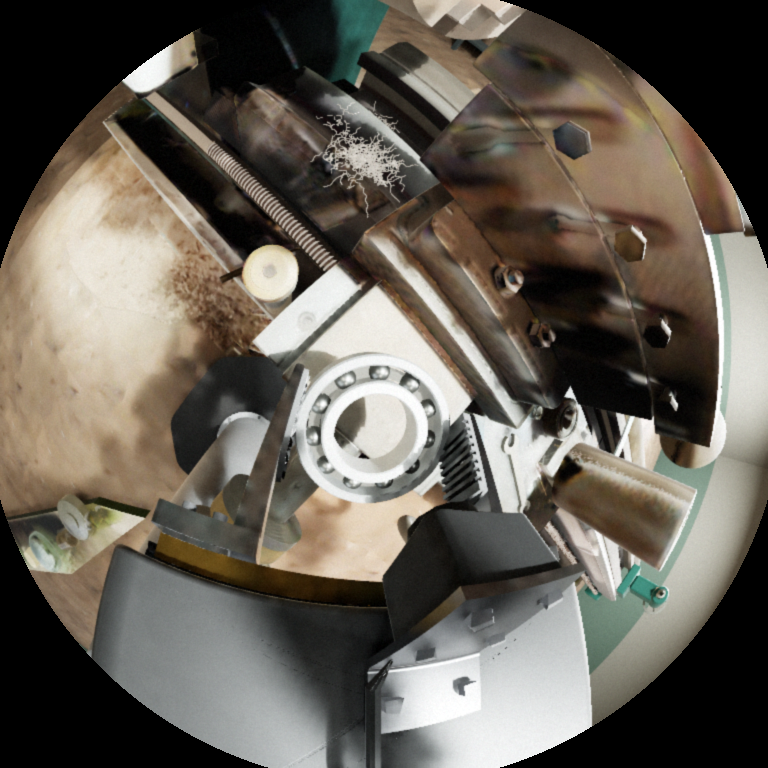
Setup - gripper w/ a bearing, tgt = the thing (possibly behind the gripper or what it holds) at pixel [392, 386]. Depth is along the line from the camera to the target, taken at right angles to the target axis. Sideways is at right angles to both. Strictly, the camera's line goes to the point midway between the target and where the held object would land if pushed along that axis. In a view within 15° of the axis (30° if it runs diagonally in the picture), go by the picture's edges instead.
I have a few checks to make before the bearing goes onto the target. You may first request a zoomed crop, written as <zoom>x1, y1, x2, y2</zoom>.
<zoom>50, 180, 520, 650</zoom>
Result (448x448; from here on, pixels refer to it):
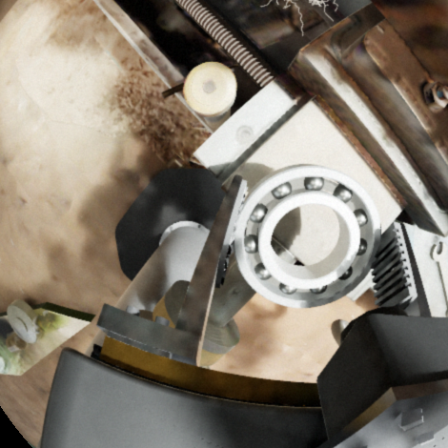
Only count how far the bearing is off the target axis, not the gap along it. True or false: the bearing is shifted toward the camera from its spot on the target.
True
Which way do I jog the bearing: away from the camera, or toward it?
away
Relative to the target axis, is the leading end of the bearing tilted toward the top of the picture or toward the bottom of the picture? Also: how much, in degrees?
5 deg up
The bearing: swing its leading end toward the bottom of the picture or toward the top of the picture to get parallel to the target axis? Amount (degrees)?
5 deg down
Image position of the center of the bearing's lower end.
[304, 232]
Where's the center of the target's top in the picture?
[326, 197]
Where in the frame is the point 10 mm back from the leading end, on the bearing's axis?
[308, 239]
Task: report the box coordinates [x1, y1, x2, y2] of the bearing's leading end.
[235, 163, 367, 292]
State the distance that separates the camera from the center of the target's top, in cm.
19.3 cm
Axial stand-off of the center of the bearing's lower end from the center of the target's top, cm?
5.39 cm
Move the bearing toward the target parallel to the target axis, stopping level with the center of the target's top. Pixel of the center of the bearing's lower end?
[283, 213]
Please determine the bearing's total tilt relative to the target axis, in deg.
6
